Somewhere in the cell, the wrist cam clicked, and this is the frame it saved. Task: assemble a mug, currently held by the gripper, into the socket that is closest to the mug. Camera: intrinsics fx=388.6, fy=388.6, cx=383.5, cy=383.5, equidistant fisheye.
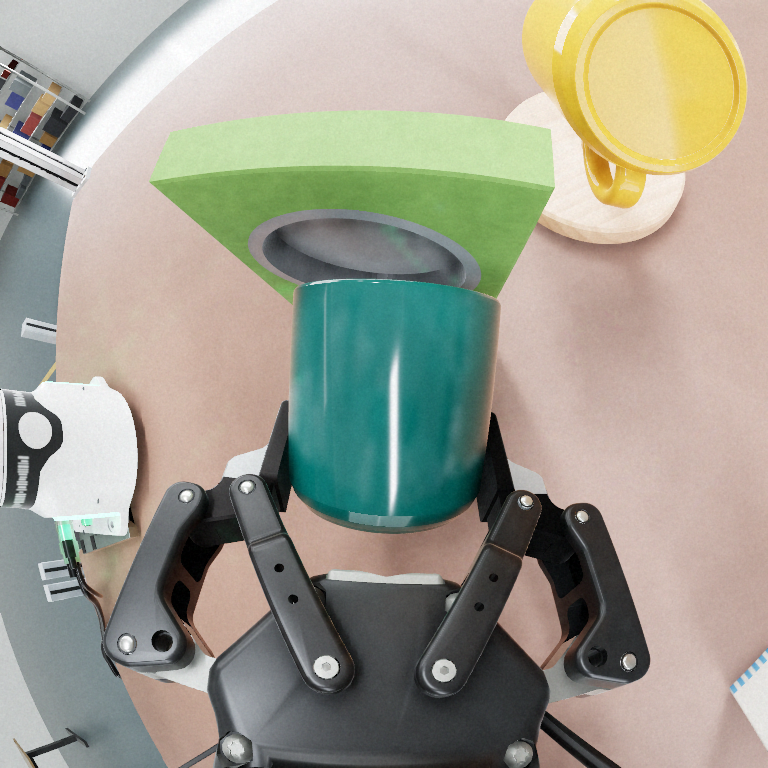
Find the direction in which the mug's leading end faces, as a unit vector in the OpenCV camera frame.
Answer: [0.07, -0.99, -0.10]

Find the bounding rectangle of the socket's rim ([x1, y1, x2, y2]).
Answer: [262, 218, 465, 300]

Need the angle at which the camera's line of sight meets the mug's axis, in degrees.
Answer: 83 degrees

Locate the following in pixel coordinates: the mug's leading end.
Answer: (397,296)

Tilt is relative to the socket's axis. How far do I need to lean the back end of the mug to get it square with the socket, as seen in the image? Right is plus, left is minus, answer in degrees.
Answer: -5°

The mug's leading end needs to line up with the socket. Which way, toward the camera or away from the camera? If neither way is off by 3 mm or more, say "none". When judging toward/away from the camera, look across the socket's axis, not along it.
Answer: Away

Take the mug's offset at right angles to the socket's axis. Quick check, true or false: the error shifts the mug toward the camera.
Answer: True

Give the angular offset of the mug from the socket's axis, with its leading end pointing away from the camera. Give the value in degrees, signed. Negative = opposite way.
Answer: -10

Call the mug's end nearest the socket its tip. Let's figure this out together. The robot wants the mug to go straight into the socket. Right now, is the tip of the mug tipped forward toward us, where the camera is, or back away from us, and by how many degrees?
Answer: Forward toward us, 10 degrees.

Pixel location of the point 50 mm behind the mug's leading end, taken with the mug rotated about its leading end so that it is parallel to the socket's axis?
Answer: (377,439)

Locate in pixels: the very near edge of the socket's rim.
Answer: (364,220)

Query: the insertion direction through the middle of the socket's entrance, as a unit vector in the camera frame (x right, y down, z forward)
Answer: [0.14, -0.99, 0.08]

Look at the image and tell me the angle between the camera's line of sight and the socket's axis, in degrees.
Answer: 69 degrees

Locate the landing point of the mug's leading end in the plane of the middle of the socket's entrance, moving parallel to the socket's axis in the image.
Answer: (401,267)

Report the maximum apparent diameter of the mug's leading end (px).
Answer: 208 px

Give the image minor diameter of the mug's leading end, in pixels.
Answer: 28 px

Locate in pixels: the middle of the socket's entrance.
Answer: (363,268)
